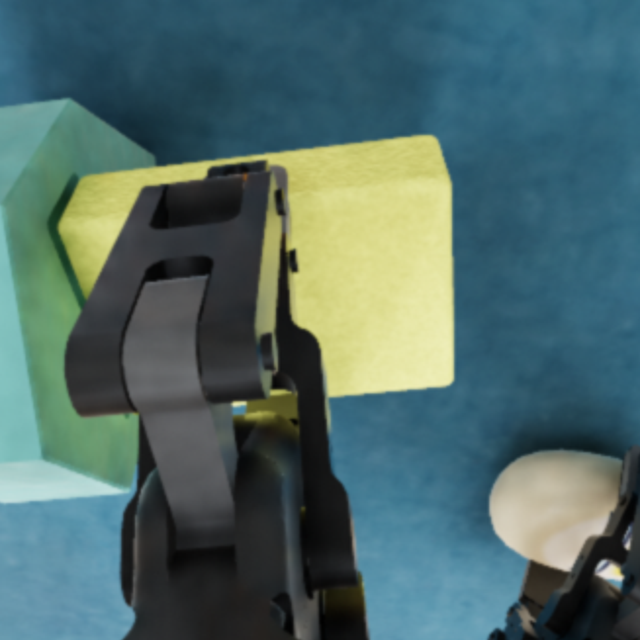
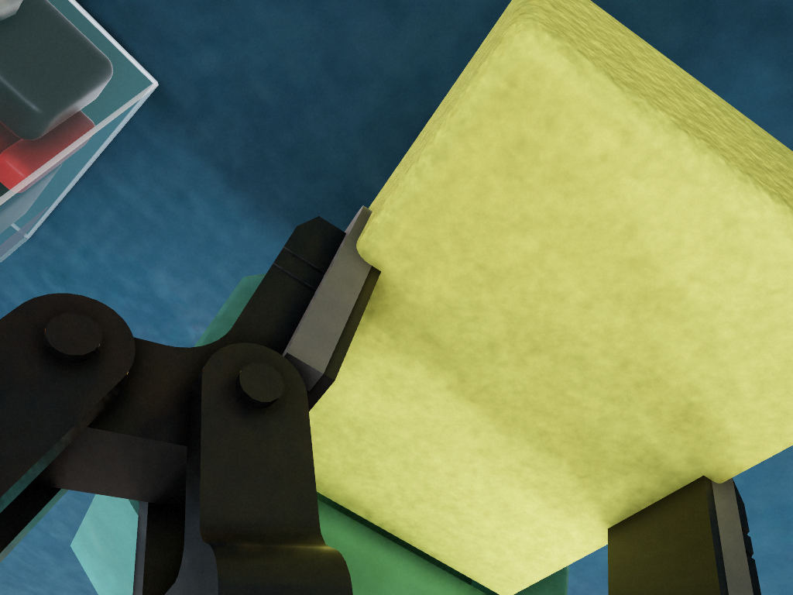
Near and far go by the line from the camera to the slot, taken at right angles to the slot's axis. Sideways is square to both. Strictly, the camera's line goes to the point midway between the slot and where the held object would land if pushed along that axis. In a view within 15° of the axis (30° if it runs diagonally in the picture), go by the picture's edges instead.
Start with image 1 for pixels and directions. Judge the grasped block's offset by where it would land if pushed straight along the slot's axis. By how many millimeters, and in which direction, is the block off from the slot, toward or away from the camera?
2.3 mm toward the camera
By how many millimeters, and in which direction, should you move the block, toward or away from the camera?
2.3 mm away from the camera
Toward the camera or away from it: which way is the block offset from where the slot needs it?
Toward
